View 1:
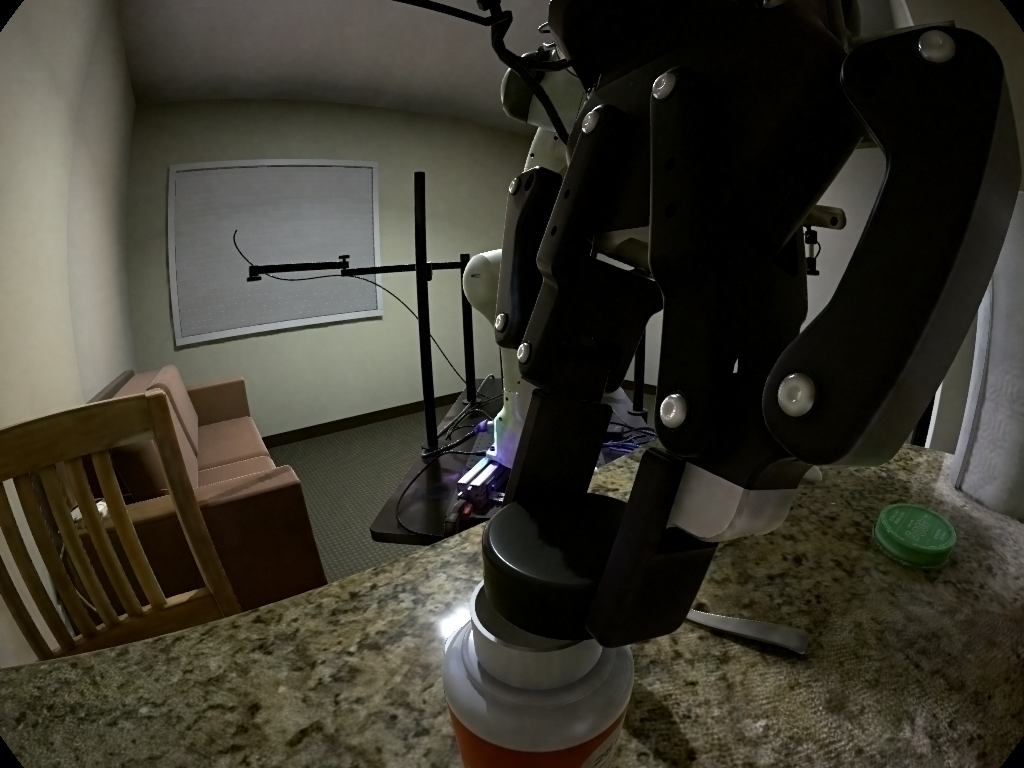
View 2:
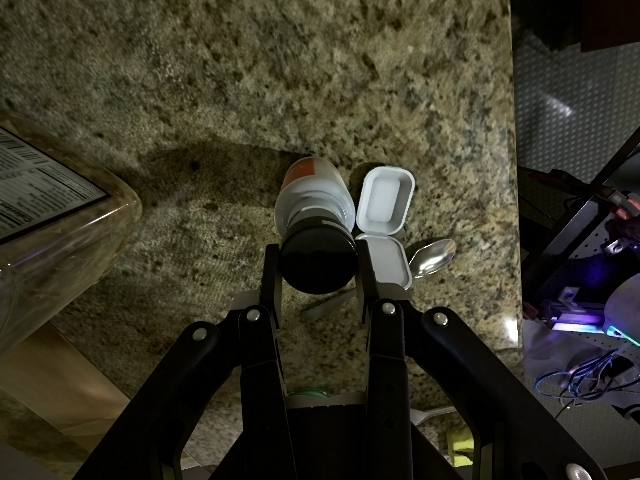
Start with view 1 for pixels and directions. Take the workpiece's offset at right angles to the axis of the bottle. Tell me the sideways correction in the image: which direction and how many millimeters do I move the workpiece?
Left, 7 mm

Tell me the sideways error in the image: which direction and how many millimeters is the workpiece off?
Right, 7 mm

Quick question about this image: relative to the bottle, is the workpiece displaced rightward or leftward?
It's displaced rightward.

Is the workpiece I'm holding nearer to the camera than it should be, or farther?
It's farther than it should be.
